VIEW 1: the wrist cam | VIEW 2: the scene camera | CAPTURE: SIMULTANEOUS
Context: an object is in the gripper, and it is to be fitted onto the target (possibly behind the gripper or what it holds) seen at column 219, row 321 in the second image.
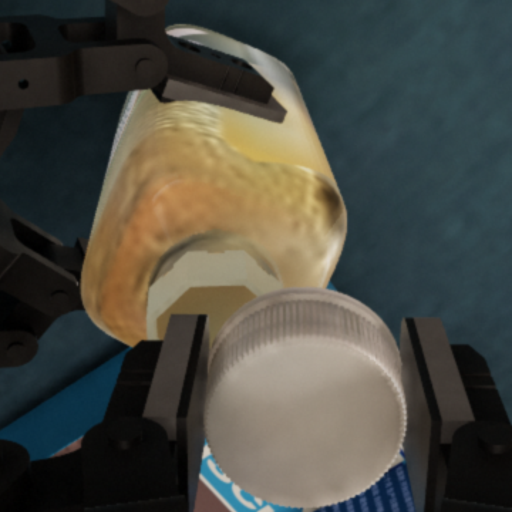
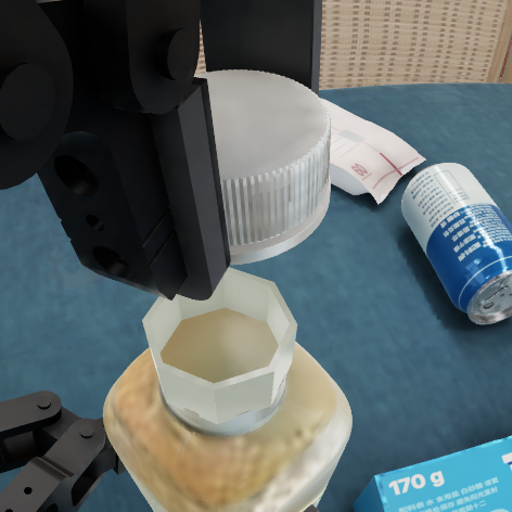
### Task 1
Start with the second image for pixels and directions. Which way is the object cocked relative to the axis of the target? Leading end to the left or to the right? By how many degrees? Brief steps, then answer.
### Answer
Leading end at [232, 192]
10 mm back along its center line: [228, 151]
If it were straight, that would be at [231, 148]
The difference has a component of 3.3 px to the left
At about 5.64 px/mm, that's 3.3 / 5.64 = 0.6 mm
Its rear end leans asin(0.6 / 10) = 3° that way, so its leading end points to the right
So: 3° right
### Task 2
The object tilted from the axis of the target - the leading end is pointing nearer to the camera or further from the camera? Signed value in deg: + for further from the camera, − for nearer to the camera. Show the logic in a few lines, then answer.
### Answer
If it were straight, the object would be seen about 53° from end-on
It's seen about 48° from end-on
Its rear end leans 53 - 48 = 5° nearer to the camera, so its leading end points further from the camera
So: +5
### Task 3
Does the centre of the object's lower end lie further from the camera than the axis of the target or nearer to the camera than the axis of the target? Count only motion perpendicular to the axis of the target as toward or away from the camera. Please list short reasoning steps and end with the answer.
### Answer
The second image: leading end at [232, 192], target at [219, 321]
The first image: leading end at [303, 374], target at [219, 342]
Let g be the gap along the axis, d the offset away from the second image's camera, and s the offset to the right in the second image
s ≈ 3.7 mm
In the second image it looks 24.4 mm out along the axis: 0.61 g + 0.79 d - 0.02 s = 24.4
In the first image it looks 7.1 mm out along the axis: 0.49 g - 0.37 d + 0.79 s = 7.1
Solving: g = 20.2 mm, d = 15.4 mm
So: Further
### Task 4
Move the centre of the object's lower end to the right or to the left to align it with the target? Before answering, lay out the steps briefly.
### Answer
Leading end at [232, 192], target at [219, 321]
Gap along the axis ≈ 20.2 mm
Pushed straight on, it lands at [234, 265]
Its miss has a component of 17.6 px to the right
Scale that way ≈ 4.76 px/mm
Offset = 17.6 / 4.76 = 3.7 mm
So: Left
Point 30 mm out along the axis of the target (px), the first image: [224, 425]
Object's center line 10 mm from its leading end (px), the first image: [304, 402]
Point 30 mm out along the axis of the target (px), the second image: [211, 203]
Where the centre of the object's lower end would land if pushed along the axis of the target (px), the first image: [293, 323]
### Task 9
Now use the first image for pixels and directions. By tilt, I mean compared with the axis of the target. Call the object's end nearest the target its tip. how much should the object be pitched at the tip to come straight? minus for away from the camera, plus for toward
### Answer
+2°
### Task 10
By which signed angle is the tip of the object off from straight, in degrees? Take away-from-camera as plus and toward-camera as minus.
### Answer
+2°
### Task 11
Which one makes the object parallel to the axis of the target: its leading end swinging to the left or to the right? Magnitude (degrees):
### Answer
5° left
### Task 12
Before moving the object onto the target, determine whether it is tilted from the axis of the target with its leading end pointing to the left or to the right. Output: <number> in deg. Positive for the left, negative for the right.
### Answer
-5
